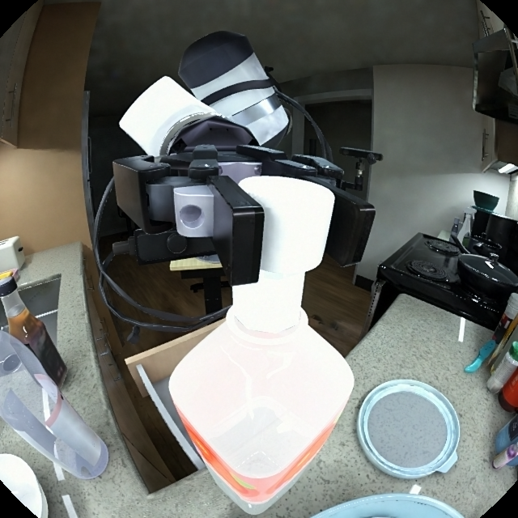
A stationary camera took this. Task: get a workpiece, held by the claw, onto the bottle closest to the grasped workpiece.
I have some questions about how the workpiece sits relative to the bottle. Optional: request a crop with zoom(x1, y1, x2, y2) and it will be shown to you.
zoom(200, 140, 390, 330)
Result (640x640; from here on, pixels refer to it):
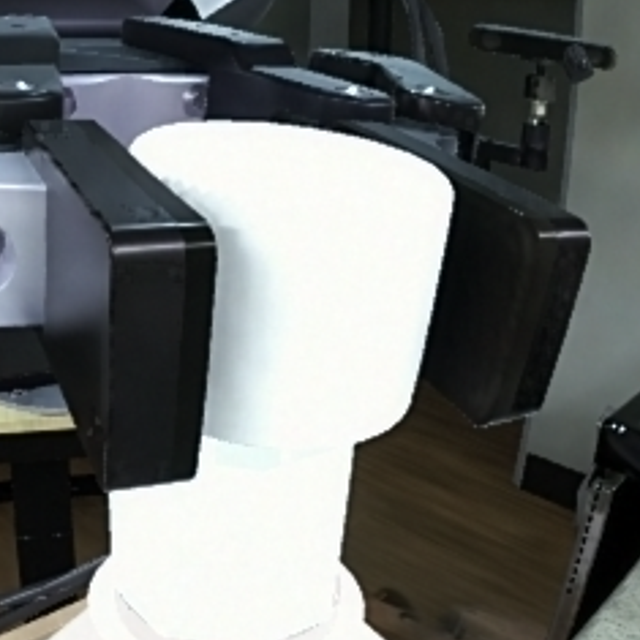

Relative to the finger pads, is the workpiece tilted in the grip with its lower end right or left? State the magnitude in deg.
0°

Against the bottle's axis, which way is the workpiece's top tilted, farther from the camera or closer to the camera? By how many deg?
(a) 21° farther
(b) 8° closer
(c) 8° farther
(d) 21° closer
b

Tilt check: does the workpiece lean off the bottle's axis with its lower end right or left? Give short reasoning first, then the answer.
Lower end at [261, 369]
20 mm back along its center line: [284, 186]
If it were straight, that would be at [271, 180]
The difference has a component of 13.2 px right
At about 10.28 px/mm, that's 13.2 / 10.28 = 1.3 mm
Its top leans asin(1.3 / 20) = 4° that way, so its lower end points left
Final answer: Left
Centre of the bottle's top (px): [236, 420]
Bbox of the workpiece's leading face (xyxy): [109, 307, 409, 455]
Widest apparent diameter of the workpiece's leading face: 303 px
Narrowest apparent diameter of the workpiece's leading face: 143 px
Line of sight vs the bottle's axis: 66°
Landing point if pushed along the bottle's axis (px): [258, 412]
